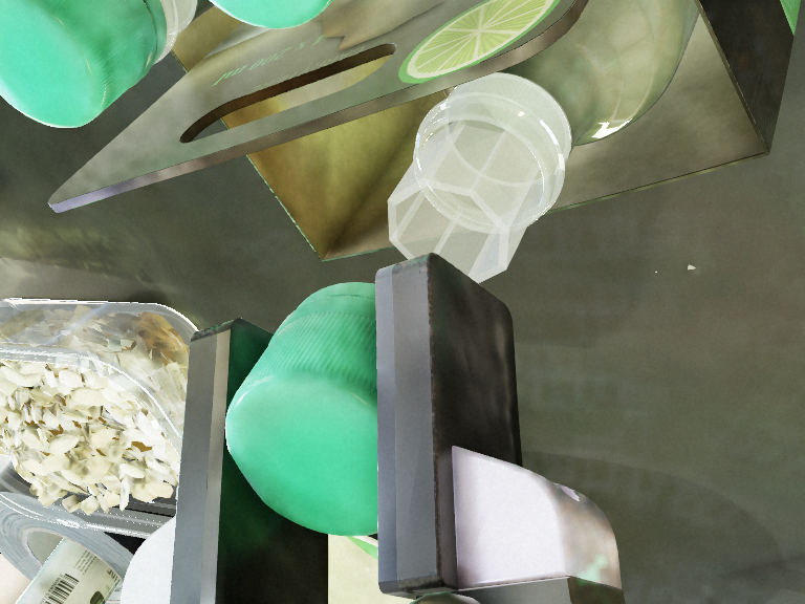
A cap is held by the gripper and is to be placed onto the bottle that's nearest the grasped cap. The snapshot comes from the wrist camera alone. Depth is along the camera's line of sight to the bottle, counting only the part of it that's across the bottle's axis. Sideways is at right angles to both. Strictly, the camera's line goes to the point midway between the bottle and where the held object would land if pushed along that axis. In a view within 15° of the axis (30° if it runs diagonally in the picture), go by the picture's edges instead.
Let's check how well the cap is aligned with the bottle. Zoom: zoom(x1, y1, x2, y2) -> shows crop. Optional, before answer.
zoom(50, 134, 520, 604)
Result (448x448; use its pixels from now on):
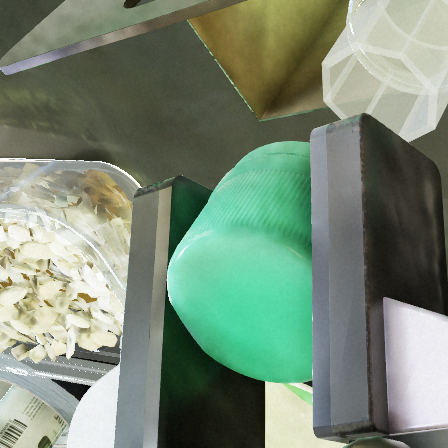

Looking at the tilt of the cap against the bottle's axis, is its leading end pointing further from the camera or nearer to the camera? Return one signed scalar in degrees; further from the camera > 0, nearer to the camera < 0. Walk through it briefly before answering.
If it were straight, the cap would be seen about 53° from end-on
It's seen about 41° from end-on
Its tail end leans 53 - 41 = 12° nearer to the camera, so its leading end points further from the camera
So: 12
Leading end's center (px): (309, 216)
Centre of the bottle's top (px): (377, 95)
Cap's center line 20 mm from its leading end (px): (258, 309)
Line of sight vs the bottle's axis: 44°
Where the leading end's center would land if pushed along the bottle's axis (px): (377, 96)
